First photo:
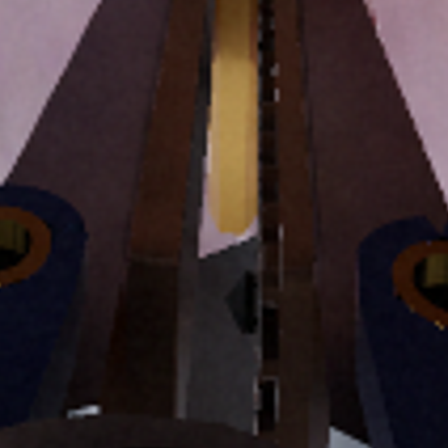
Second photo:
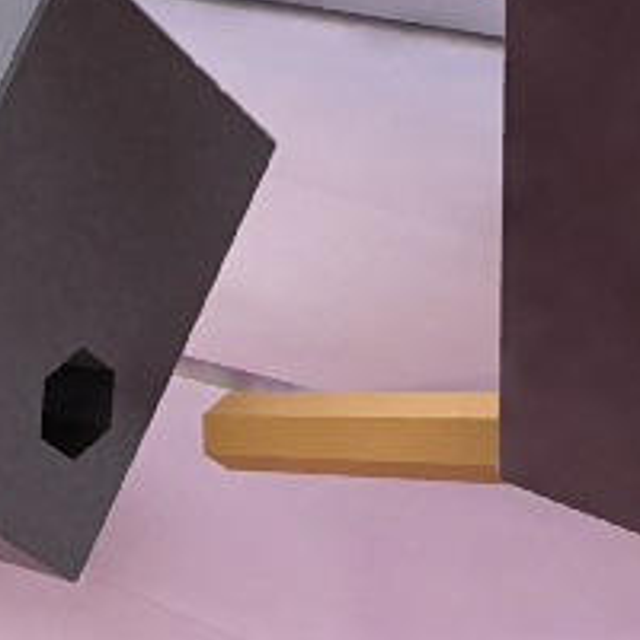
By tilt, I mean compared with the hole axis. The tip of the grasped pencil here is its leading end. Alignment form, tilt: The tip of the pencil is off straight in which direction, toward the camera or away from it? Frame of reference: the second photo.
The tip is off straight by 6° away from the camera.
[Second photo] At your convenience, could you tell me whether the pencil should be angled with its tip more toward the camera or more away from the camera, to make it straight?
Toward
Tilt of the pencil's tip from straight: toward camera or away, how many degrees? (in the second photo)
Away, 6°
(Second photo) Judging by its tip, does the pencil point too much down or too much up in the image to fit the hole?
down
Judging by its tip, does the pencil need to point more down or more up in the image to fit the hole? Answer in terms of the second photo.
up
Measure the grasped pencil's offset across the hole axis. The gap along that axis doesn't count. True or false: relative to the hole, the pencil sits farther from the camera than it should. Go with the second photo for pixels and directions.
True
